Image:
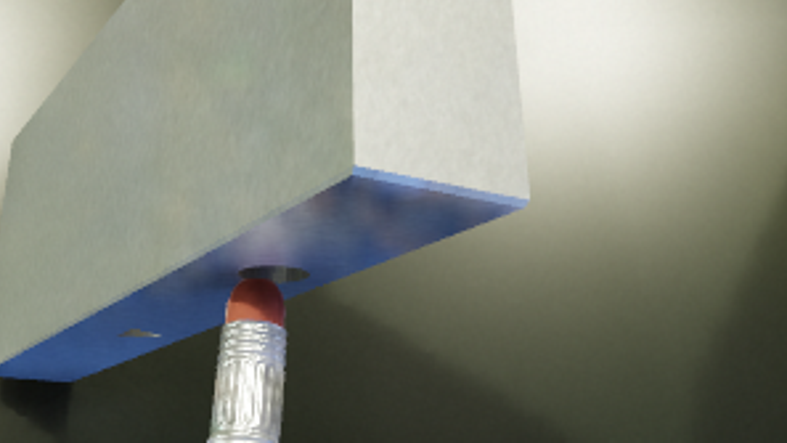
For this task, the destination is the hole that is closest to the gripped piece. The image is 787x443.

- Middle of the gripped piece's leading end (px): (258, 281)
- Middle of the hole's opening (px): (273, 274)
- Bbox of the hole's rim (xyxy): [237, 265, 309, 282]
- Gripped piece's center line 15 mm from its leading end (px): (247, 411)
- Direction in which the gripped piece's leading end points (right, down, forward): [0.06, -0.80, 0.60]
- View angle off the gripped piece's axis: 66.0°
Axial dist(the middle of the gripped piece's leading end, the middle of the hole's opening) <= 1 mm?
Yes
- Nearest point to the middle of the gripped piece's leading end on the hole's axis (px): (273, 280)
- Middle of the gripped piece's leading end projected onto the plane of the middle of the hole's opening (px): (258, 275)
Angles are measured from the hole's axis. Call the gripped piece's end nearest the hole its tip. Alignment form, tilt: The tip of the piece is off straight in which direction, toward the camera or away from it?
The tip is off straight by 11.3° away from the camera.
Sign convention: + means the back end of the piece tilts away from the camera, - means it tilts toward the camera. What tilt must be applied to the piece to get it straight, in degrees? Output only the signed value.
+11.3
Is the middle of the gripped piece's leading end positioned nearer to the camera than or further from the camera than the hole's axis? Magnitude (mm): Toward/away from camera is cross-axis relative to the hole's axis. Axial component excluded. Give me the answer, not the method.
Further, 0.6 mm
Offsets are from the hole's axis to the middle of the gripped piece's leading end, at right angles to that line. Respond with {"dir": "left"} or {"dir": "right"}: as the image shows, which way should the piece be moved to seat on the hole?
{"dir": "right"}
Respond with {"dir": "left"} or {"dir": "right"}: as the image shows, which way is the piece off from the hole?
{"dir": "left"}
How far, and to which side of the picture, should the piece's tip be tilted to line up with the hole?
3.0° to the left
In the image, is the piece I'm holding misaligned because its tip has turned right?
Yes
